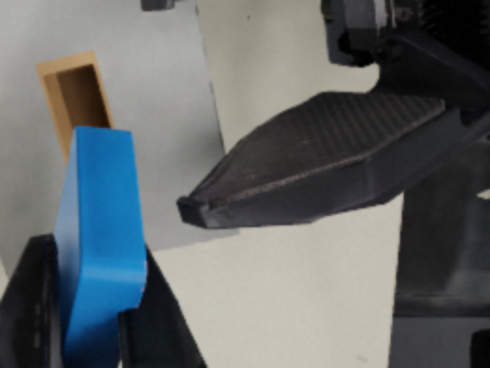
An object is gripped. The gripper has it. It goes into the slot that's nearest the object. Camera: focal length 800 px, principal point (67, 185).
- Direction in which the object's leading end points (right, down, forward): [-0.01, -0.69, 0.73]
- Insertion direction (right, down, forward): [0.01, -0.52, 0.86]
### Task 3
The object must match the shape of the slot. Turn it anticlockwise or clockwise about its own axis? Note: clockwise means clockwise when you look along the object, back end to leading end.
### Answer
Anticlockwise
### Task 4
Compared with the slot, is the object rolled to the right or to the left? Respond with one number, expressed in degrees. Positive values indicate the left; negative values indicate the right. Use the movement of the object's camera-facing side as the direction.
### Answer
-23
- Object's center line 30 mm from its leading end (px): (94, 332)
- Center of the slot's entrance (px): (89, 143)
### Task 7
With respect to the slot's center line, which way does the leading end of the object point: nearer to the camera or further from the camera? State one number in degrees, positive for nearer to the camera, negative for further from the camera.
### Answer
12
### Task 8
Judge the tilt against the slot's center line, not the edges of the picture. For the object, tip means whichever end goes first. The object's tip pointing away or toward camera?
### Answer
toward
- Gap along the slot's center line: 22.5 mm
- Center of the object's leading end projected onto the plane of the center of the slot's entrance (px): (87, 133)
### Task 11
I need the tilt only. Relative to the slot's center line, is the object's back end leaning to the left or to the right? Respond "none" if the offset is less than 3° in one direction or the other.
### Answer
none
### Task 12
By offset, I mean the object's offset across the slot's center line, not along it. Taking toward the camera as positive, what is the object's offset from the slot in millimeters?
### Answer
2.2 mm
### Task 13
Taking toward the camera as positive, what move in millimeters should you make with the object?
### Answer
-2.2 mm
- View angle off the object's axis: 44°
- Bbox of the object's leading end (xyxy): [50, 119, 131, 253]
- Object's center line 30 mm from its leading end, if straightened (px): (90, 301)
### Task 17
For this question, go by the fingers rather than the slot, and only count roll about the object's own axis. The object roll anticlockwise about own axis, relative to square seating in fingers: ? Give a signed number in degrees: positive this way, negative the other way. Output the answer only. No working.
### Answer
-14
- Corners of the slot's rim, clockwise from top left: (42, 75), (93, 63), (131, 204), (85, 214)
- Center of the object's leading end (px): (88, 192)
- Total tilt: 12°
